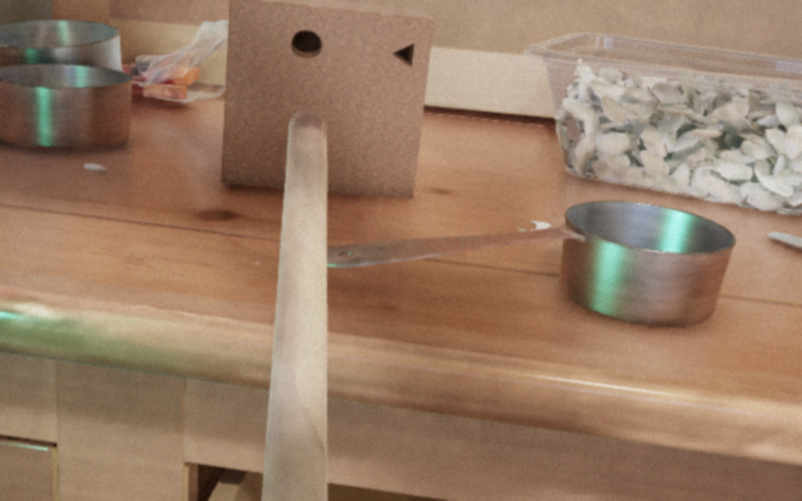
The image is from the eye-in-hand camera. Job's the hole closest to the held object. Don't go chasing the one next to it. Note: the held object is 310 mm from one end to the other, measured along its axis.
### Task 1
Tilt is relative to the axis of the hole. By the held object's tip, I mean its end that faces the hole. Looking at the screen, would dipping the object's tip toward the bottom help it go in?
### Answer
Yes
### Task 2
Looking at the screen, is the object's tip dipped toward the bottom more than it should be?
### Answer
No
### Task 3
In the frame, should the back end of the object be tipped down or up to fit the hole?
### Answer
up
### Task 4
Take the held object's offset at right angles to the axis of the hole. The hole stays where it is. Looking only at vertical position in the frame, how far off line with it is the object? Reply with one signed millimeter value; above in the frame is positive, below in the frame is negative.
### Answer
-5 mm
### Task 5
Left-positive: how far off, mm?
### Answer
-3 mm
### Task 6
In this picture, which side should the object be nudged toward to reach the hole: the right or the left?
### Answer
It should be nudged toward the left.
